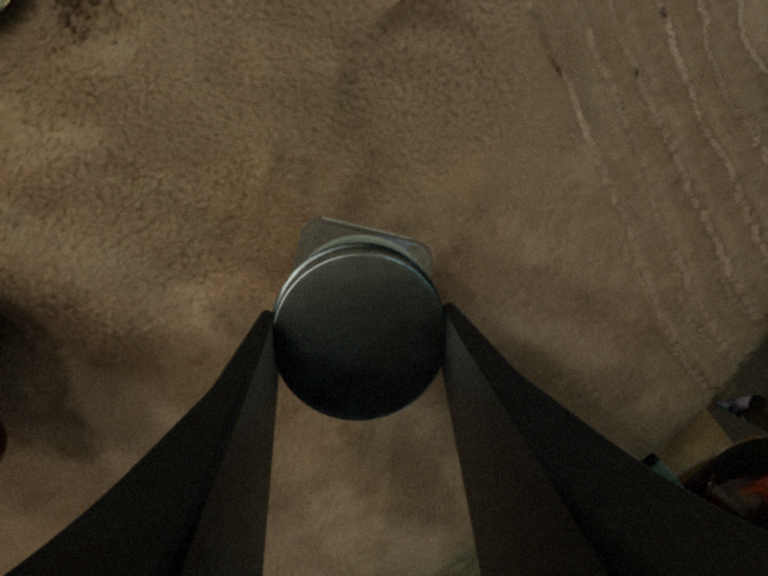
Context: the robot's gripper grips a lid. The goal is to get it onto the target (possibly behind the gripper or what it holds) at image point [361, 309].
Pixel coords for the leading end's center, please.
[358, 327]
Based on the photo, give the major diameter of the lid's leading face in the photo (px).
172
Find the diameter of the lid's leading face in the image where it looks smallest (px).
164
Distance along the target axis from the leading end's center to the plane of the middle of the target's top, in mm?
Unclear when looking along the axis: roughly 0 to 10 mm. A side view would settle it.
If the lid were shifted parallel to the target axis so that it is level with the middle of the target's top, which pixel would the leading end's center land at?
[357, 323]
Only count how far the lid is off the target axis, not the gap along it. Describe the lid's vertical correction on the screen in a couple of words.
Move it up
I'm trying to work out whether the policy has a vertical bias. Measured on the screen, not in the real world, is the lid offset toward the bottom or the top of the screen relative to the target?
Bottom
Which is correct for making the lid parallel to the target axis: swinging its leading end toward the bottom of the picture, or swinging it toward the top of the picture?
down
